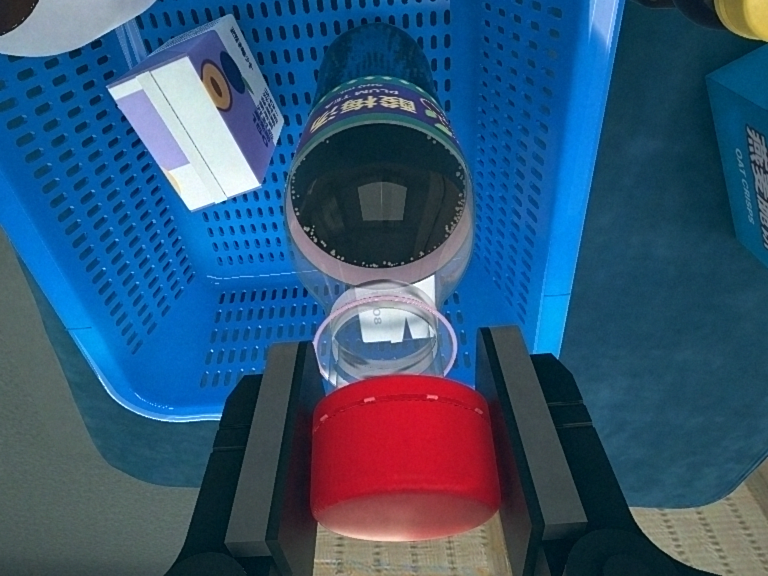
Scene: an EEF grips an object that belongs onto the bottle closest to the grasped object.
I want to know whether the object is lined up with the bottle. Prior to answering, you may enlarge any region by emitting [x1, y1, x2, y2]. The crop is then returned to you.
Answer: [250, 186, 640, 576]
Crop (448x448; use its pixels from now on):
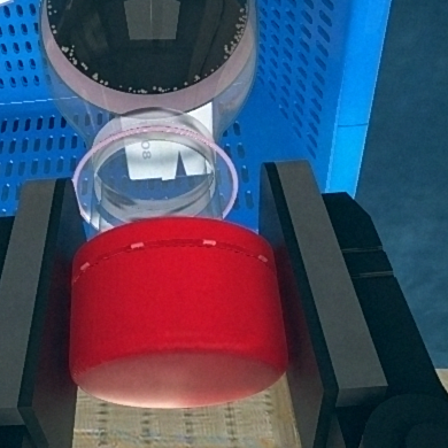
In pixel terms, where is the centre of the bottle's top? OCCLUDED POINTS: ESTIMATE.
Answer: [157, 258]
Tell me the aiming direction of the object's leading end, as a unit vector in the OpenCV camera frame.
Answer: [-0.03, -0.78, 0.63]
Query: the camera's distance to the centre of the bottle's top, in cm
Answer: 10.7 cm
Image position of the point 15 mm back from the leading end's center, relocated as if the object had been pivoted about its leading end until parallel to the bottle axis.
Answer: [179, 357]
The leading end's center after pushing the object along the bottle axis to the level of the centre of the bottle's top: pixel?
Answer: [170, 217]
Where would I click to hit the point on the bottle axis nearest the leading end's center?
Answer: [159, 306]
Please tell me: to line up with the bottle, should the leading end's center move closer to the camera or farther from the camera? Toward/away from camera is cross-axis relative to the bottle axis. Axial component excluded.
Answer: Farther
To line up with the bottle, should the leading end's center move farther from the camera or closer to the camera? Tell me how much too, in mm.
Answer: Farther, 10.6 mm
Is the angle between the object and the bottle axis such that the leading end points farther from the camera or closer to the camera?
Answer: Closer
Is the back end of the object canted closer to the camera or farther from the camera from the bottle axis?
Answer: Farther
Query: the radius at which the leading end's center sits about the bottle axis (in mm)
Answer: 10.9 mm
